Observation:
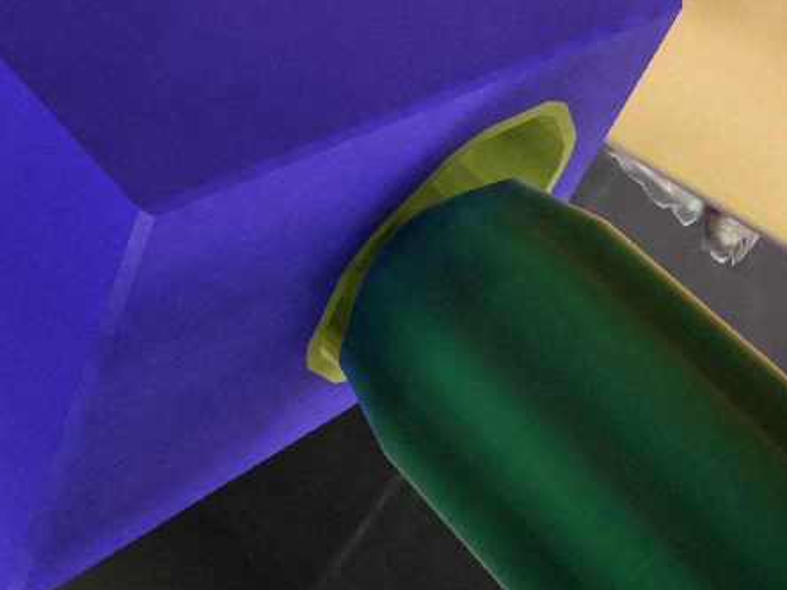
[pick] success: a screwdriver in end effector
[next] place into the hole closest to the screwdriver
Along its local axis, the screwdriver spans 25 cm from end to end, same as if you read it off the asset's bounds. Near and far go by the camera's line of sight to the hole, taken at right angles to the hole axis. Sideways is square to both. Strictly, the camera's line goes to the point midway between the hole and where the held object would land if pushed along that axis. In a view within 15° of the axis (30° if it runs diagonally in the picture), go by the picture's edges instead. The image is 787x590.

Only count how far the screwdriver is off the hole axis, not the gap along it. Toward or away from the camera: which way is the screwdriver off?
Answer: Toward the camera
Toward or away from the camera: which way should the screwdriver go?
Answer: Away from the camera
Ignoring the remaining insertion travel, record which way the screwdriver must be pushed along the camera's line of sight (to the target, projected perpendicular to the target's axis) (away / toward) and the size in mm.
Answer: Away, 11.4 mm
